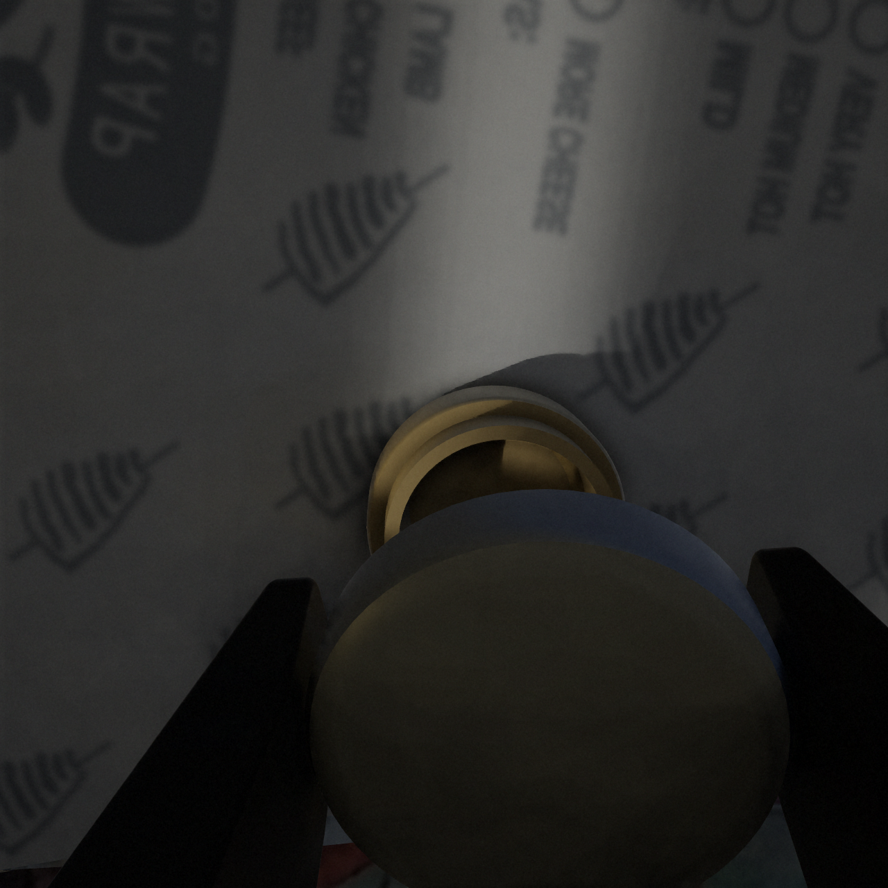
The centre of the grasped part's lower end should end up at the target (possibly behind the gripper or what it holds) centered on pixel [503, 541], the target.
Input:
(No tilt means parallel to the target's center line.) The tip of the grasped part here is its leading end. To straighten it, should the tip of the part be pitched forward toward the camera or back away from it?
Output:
The tip should be pitched back away from the camera.
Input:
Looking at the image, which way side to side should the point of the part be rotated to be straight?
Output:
Left
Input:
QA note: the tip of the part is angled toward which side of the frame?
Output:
Right
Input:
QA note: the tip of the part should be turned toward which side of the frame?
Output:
Left
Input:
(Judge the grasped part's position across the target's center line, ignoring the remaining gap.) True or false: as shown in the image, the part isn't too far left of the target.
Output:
False
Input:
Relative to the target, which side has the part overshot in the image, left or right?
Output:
Left
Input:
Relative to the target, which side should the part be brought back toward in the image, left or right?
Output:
Right
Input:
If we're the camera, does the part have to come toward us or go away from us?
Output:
away from us
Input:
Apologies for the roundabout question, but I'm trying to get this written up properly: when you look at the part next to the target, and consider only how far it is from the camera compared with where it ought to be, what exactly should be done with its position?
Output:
Move it farther from the camera
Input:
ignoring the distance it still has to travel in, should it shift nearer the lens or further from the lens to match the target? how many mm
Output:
further from the lens, 4 mm
